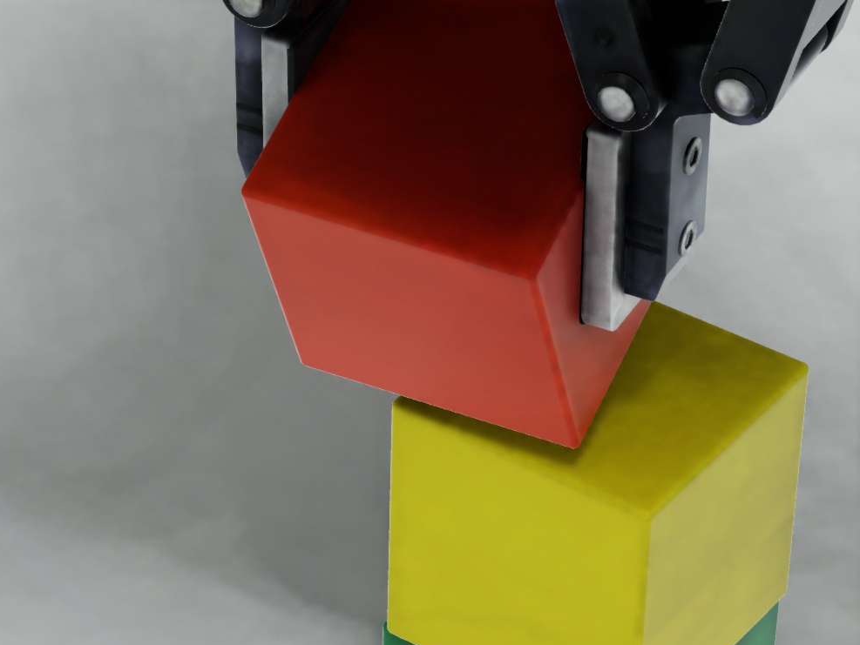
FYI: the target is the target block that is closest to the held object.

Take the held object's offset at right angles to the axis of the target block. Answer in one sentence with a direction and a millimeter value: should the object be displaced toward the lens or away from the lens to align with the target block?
It should be displaced 4.7 mm toward the lens.

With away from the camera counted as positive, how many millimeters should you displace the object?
-4.7 mm

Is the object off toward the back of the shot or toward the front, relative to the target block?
Toward the back

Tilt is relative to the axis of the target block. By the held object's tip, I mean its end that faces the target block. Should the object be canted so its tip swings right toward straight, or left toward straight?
Left

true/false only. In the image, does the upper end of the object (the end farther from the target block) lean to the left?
true

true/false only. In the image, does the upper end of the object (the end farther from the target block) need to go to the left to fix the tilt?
false

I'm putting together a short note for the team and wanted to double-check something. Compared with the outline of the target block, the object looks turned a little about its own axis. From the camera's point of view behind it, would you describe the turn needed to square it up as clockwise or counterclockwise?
Clockwise

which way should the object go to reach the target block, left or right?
right

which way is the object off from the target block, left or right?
left

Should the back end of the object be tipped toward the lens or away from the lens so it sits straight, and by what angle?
Away from the lens, 20.6°

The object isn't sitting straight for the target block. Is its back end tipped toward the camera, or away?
Toward
